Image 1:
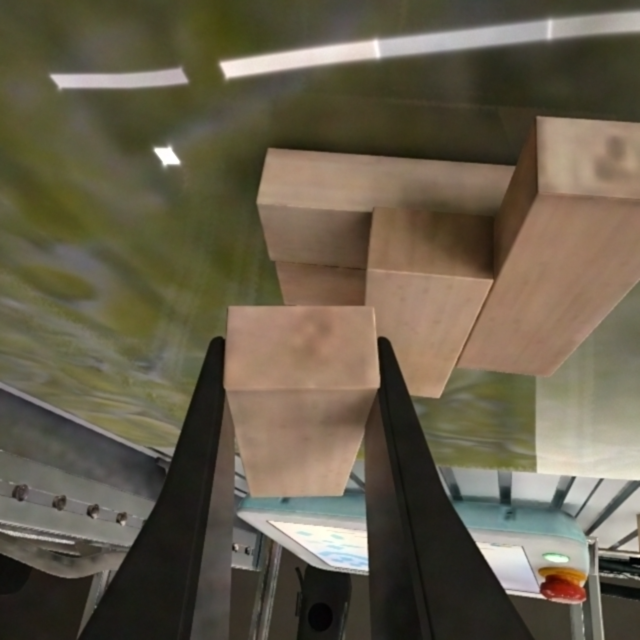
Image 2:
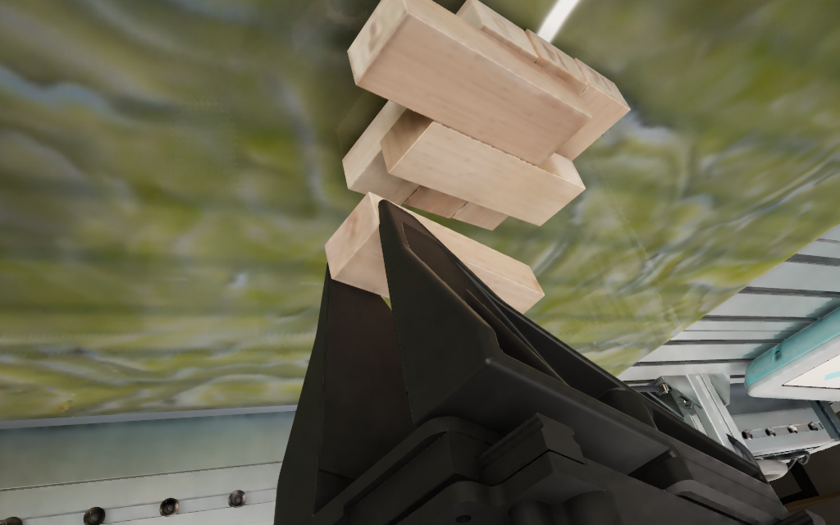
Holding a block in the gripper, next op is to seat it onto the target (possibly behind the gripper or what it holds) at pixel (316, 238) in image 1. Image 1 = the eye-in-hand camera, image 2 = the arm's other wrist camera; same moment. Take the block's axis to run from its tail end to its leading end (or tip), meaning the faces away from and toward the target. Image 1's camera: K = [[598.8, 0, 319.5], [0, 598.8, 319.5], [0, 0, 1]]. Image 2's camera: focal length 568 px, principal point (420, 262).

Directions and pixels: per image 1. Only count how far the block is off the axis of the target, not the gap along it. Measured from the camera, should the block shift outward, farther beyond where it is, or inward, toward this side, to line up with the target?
Inward

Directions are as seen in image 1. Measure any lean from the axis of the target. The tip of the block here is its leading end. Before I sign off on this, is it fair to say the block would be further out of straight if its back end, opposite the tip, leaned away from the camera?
No

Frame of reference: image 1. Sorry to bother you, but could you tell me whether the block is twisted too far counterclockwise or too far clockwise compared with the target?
Clockwise

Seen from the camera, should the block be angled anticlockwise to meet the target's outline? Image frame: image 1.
Yes

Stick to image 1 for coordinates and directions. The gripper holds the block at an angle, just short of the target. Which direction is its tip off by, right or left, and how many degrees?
Left, 8.5 degrees

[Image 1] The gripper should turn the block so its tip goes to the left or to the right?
So the tip goes to the right.

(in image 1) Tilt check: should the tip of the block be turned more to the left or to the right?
right

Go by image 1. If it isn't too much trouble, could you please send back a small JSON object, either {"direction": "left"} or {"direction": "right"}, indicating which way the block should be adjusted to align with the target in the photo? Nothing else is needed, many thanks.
{"direction": "left"}
